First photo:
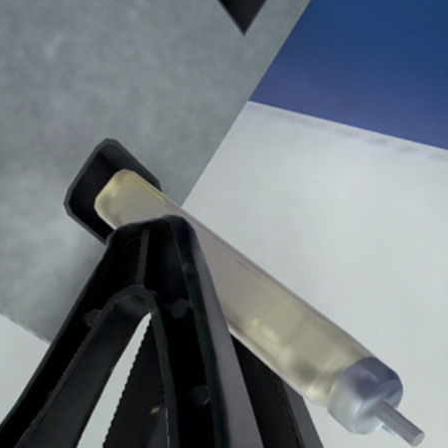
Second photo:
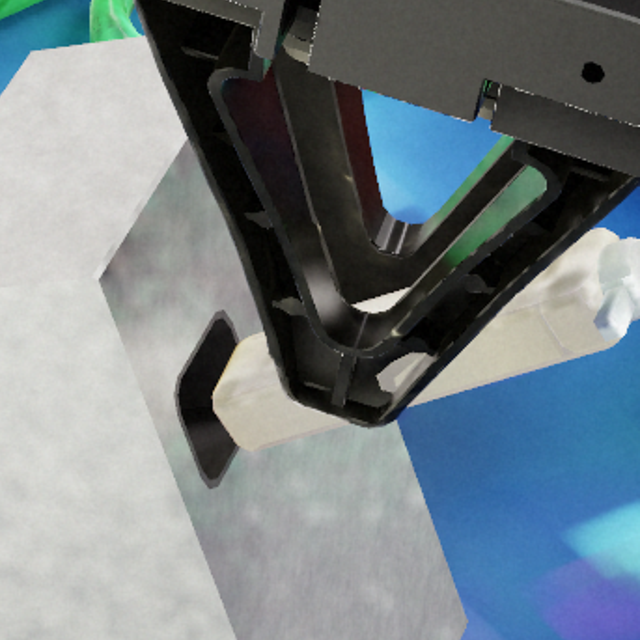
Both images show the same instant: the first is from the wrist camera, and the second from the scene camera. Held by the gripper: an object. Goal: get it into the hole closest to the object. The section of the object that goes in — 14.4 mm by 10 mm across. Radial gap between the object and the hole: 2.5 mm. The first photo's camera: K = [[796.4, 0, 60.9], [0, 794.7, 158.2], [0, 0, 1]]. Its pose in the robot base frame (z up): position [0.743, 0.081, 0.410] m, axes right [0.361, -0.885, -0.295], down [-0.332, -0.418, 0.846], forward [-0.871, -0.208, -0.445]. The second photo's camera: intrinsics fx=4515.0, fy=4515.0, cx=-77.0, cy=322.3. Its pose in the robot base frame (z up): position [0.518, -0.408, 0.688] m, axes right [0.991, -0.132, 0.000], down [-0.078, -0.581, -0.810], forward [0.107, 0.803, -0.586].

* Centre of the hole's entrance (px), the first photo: (115, 197)
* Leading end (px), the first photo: (125, 199)
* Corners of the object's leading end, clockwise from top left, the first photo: (118, 161), (161, 196), (131, 235), (86, 203)
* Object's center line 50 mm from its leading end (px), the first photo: (323, 362)
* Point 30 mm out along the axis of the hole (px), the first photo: (237, 247)
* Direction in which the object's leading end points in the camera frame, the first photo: [-0.47, -0.40, 0.79]
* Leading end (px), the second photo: (237, 398)
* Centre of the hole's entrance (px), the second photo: (216, 398)
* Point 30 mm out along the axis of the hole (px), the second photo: (436, 378)
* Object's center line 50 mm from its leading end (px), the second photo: (579, 295)
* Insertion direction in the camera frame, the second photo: [-0.87, 0.09, 0.49]
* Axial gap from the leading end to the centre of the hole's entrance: 2.8 mm
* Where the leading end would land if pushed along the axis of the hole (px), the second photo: (217, 400)
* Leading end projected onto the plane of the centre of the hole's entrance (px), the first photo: (115, 195)

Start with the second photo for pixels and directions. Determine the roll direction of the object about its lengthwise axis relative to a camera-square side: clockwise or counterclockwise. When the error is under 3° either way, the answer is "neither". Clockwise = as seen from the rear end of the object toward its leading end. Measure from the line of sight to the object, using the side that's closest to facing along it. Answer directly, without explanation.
Counterclockwise

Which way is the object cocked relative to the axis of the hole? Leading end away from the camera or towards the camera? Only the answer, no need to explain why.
Away

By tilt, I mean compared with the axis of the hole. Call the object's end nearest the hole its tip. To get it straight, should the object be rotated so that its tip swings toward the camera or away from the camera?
Toward the camera

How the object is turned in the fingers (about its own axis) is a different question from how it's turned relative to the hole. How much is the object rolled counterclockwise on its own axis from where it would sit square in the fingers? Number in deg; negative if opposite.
-0.8

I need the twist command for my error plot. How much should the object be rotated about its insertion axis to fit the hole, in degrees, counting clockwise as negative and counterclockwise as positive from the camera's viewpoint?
-3.5°

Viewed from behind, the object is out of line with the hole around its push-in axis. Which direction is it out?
Counterclockwise

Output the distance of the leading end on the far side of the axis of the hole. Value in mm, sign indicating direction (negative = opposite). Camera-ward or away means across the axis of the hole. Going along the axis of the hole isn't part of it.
0.2

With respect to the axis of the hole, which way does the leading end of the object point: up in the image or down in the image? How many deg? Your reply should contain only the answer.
Down, 9.7°

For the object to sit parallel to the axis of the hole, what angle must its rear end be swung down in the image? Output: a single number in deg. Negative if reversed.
9.7
